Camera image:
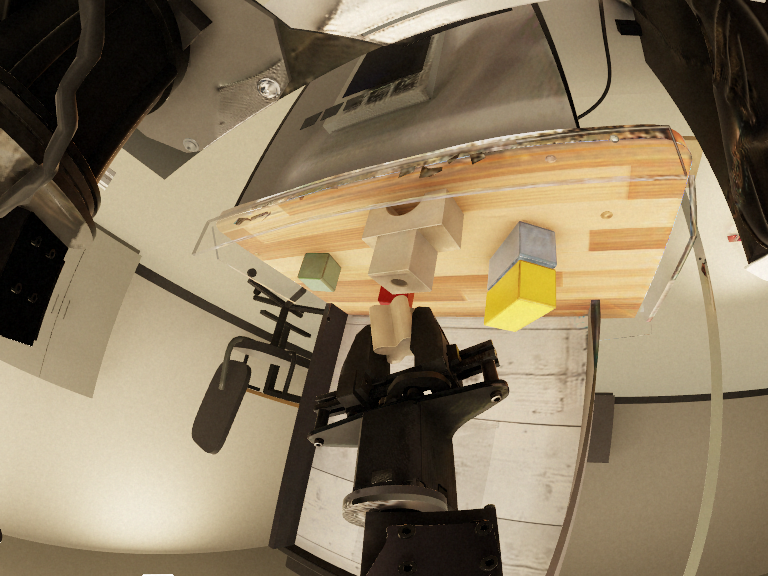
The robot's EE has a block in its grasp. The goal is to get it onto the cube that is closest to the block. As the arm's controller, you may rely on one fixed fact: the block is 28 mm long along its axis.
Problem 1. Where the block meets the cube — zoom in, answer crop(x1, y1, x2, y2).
crop(300, 220, 450, 370)
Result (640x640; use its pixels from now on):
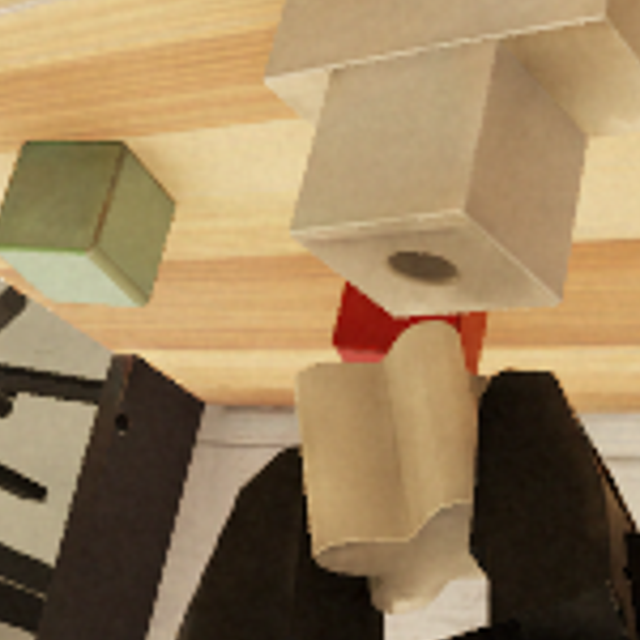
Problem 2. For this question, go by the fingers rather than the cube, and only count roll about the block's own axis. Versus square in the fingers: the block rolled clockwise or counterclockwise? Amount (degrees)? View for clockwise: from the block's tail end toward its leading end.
0°
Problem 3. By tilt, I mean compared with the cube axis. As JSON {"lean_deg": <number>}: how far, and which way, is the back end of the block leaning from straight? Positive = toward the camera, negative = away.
{"lean_deg": 17}
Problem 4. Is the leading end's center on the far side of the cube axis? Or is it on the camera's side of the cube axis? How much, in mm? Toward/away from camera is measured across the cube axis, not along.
0.0 mm
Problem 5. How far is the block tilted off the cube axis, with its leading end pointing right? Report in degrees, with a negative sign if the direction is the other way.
-17
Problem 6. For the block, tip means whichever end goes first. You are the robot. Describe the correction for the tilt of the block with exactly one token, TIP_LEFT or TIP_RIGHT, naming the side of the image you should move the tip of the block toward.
TIP_RIGHT
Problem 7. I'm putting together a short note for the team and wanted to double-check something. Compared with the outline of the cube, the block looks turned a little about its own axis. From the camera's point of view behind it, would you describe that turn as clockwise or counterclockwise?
Clockwise
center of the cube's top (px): [425, 271]
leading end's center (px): [401, 385]
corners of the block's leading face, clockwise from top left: [284, 374], [442, 310], [512, 395], [365, 451]
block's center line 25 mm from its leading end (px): [427, 542]
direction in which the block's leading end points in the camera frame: [-0.12, -0.78, 0.62]
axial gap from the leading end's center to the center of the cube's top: 17.7 mm
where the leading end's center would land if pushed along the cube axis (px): [425, 271]
